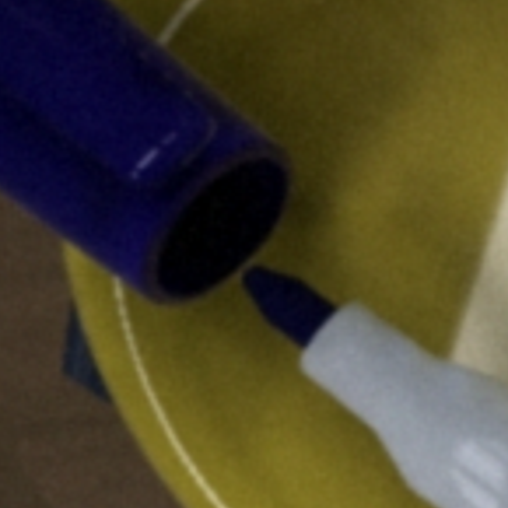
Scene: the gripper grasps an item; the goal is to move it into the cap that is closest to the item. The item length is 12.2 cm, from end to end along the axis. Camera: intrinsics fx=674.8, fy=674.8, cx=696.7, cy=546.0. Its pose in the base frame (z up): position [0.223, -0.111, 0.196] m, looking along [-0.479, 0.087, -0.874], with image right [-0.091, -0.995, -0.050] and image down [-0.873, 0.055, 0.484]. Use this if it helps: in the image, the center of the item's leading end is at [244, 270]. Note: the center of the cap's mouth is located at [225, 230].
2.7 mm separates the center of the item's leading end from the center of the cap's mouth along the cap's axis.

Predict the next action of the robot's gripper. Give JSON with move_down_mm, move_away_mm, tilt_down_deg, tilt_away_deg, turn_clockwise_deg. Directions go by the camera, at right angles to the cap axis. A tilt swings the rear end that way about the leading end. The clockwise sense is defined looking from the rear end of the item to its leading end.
{"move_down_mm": -1.6, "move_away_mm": 0.2, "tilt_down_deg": 1, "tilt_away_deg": 1, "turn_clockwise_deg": 0}
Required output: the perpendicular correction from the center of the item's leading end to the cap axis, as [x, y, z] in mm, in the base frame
[0.9, -0.9, -0.9]
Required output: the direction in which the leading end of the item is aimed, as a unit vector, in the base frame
[0.74, 0.68, 0.01]
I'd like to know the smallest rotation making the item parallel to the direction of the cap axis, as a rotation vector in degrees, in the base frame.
[0, 0, -1]
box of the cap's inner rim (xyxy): [156, 159, 286, 296]
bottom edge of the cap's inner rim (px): [168, 294]
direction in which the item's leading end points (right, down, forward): [-0.74, -0.60, -0.30]
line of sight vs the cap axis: 69°
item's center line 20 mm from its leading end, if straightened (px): [459, 437]
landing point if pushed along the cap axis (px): [211, 244]
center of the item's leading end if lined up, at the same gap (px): [258, 256]
